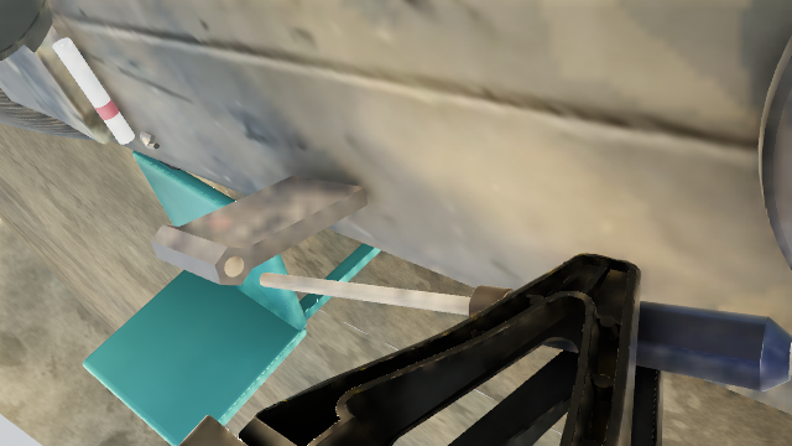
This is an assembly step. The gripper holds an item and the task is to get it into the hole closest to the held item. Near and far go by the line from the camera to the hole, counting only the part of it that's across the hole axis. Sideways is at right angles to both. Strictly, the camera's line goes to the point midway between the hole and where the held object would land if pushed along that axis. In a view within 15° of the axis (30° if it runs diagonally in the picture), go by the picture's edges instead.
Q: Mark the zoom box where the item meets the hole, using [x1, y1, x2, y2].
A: [200, 220, 340, 360]
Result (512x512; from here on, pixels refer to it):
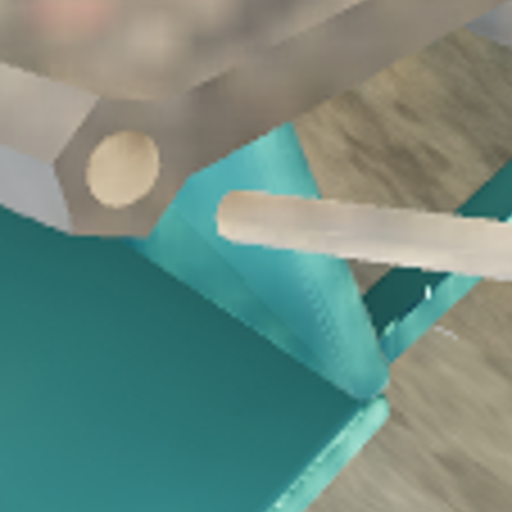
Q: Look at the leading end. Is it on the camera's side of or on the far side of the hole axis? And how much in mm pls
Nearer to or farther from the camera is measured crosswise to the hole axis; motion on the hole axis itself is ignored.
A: Far side, 10.0 mm
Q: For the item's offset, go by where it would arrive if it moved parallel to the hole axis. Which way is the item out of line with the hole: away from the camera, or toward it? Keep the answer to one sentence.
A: It is out of line away from the camera.
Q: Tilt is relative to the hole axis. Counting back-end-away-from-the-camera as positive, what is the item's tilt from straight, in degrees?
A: 6 degrees
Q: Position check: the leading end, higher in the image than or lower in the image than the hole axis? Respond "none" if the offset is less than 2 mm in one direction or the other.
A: none
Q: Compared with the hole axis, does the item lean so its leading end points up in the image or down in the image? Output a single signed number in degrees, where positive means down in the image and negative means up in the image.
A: 8
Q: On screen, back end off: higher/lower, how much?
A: Higher, 8°
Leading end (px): (233, 214)
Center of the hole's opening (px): (123, 168)
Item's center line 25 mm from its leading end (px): (449, 247)
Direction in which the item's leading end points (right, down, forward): [-0.81, -0.05, 0.59]
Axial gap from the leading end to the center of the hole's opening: 2.7 mm
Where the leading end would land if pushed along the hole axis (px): (215, 208)
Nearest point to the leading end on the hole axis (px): (141, 174)
